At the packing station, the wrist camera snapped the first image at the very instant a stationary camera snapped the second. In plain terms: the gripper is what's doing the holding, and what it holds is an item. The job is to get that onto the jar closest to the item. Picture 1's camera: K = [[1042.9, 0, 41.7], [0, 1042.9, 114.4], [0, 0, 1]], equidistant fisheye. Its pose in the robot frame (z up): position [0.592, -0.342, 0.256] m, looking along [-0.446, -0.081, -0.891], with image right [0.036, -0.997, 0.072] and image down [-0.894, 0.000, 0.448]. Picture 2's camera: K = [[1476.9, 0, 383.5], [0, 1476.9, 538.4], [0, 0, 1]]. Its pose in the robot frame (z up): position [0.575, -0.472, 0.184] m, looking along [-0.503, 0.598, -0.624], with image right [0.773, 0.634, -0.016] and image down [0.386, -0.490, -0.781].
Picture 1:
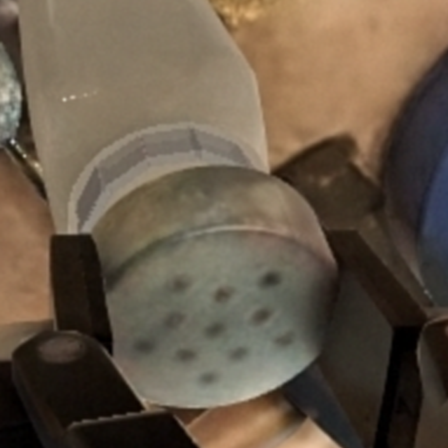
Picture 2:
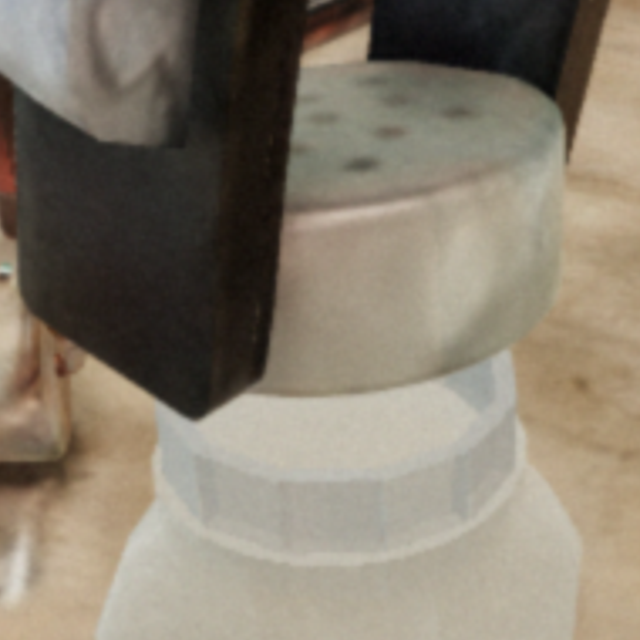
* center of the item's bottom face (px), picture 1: (200, 261)
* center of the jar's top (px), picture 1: (180, 239)
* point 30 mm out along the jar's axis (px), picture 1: (216, 347)
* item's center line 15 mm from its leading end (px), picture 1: (216, 322)
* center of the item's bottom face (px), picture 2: (343, 294)
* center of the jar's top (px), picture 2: (335, 375)
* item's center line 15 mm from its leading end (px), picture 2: (328, 133)
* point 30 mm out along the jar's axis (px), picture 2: (323, 74)
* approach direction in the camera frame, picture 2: [0.02, 0.78, 0.62]
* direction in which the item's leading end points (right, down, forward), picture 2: [0.07, 0.82, 0.56]
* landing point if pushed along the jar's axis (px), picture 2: (346, 389)
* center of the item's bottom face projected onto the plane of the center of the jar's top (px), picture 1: (188, 227)
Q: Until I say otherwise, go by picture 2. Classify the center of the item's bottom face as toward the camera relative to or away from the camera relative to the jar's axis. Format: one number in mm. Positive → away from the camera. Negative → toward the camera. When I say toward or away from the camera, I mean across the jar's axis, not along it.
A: -3
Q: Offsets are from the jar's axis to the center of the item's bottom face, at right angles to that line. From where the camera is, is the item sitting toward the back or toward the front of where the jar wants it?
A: front
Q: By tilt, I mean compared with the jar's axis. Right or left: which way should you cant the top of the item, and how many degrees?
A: Right, 3 degrees
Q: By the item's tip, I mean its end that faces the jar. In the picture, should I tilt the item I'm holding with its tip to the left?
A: Yes
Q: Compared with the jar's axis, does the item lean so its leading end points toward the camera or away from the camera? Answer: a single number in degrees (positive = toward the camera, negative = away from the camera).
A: 4
